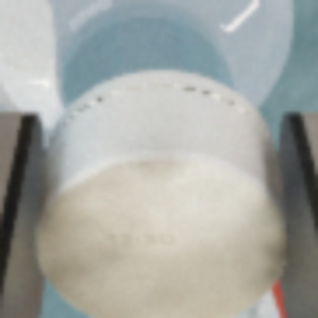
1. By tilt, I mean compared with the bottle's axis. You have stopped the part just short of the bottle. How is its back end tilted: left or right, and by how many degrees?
Left, 7°
